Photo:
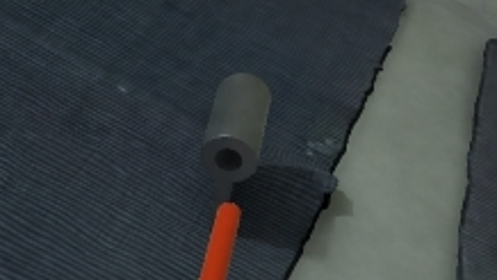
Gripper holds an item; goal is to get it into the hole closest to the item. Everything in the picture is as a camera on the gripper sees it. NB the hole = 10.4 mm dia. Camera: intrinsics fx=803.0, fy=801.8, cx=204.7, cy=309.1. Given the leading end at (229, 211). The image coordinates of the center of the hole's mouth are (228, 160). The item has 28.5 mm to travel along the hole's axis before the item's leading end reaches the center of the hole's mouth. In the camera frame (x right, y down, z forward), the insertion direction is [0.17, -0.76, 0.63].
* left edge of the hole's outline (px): (214, 156)
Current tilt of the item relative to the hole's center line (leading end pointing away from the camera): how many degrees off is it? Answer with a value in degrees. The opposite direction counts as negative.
1
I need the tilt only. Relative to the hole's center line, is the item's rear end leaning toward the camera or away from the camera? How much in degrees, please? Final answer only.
toward, 1°
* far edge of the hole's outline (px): (226, 170)
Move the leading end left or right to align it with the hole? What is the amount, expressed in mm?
left, 4.5 mm
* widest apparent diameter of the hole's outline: 28 px
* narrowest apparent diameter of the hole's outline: 22 px
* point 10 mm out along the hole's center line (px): (224, 177)
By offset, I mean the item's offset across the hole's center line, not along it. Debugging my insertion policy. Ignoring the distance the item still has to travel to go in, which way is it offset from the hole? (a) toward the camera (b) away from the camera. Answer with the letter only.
a
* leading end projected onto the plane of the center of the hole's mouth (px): (241, 158)
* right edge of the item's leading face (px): (241, 214)
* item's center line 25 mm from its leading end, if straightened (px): (217, 263)
